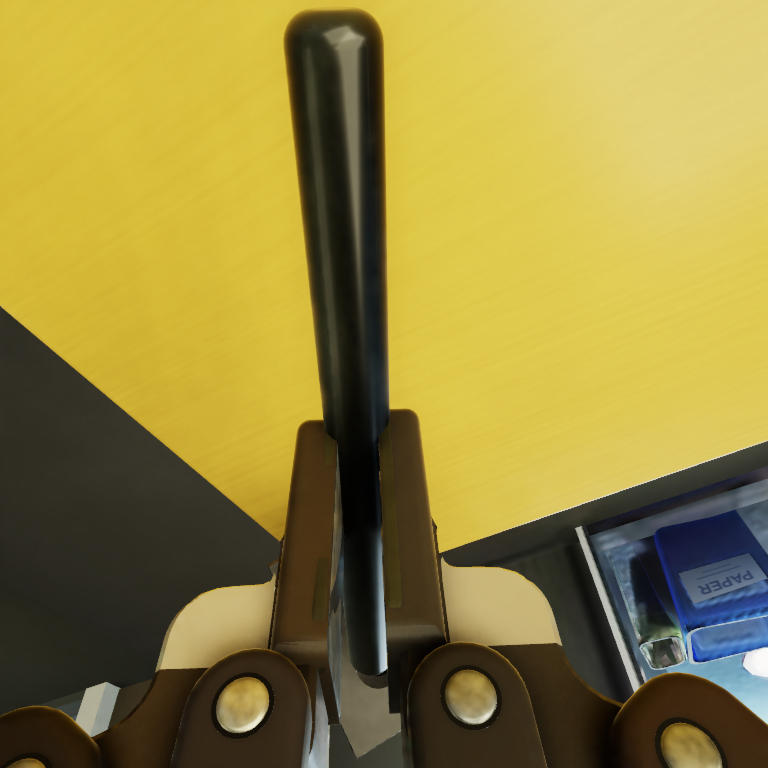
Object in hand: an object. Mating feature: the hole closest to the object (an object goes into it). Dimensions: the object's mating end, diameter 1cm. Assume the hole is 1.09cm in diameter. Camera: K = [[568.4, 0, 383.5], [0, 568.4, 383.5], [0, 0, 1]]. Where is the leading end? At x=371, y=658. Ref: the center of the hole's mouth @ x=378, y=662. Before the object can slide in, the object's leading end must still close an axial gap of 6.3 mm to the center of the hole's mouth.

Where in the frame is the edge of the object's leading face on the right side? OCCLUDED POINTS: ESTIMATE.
x=391, y=658
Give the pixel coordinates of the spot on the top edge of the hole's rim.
x=378, y=637
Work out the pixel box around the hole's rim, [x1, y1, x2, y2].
[355, 637, 401, 688]
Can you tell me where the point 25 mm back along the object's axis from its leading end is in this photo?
x=367, y=595
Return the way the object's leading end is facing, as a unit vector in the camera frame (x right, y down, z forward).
[0.02, 0.80, 0.60]
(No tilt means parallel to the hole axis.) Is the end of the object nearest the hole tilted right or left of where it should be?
right
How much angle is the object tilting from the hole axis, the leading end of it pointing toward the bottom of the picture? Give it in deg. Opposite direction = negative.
34.6
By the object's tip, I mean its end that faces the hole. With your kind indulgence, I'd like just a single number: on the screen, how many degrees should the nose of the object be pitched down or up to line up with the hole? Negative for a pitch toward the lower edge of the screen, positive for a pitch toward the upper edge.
+34.6°
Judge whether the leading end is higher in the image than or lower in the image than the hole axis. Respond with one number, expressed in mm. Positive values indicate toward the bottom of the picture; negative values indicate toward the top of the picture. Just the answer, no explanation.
-1.7
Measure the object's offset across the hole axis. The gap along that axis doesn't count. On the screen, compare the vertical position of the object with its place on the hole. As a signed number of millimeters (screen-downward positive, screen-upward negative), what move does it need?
+1.7 mm
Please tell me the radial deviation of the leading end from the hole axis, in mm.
2.5 mm
